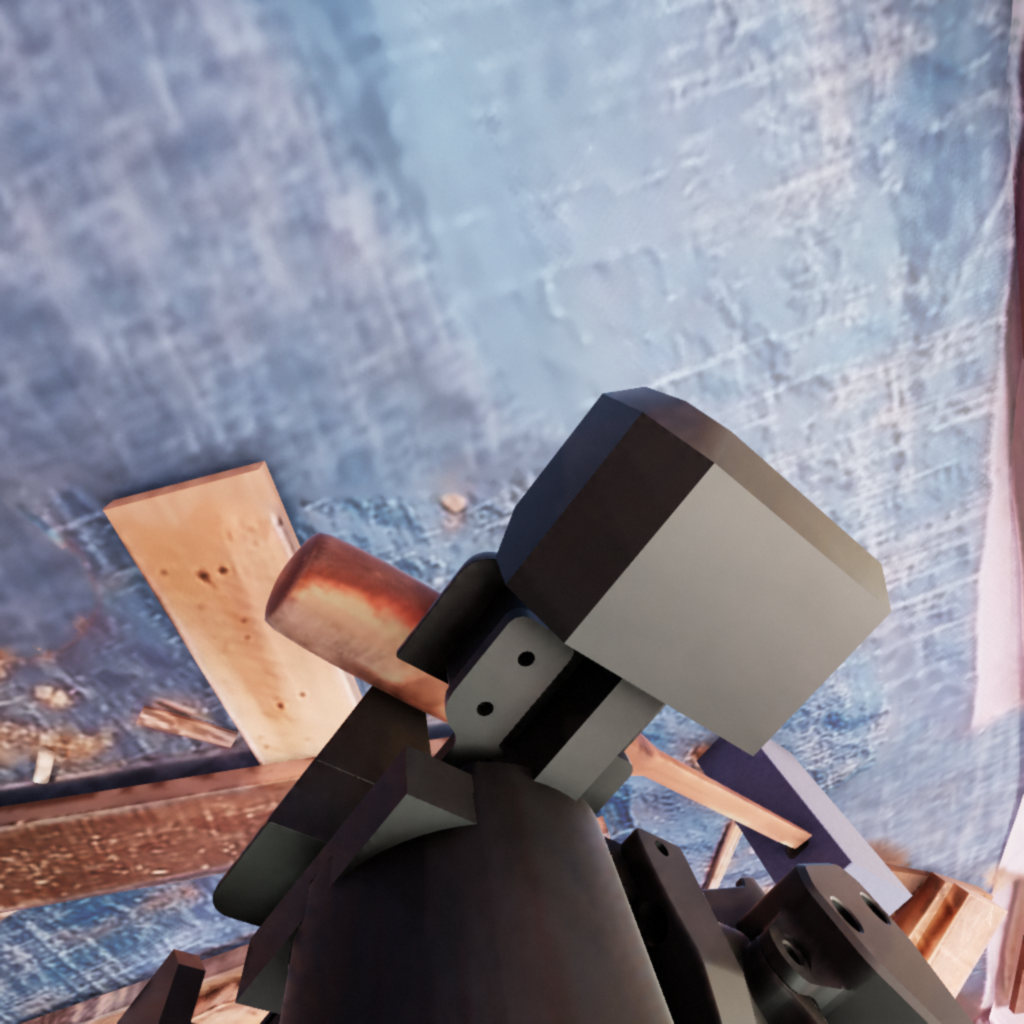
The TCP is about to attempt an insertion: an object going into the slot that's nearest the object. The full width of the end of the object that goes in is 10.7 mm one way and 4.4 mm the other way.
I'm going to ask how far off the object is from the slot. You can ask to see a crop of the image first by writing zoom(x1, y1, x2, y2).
zoom(740, 790, 860, 910)
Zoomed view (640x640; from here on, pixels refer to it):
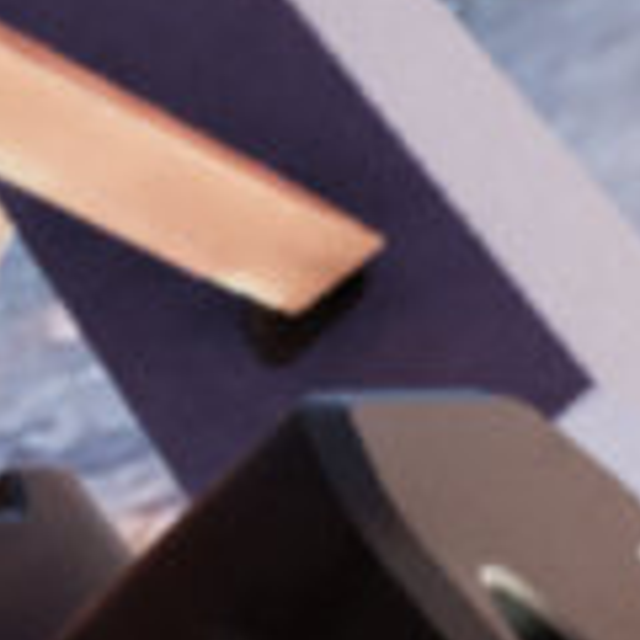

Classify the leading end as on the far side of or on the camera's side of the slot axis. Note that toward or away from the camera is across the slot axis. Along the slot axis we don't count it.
camera's side

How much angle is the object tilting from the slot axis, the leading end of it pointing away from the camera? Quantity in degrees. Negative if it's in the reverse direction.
-1
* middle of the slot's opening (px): (306, 299)
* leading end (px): (336, 275)
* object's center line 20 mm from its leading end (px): (194, 198)
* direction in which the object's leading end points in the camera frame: [0.77, 0.53, 0.37]
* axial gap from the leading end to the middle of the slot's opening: 6.9 mm
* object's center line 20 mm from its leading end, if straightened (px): (197, 199)
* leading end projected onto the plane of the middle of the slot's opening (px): (383, 301)
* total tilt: 1°
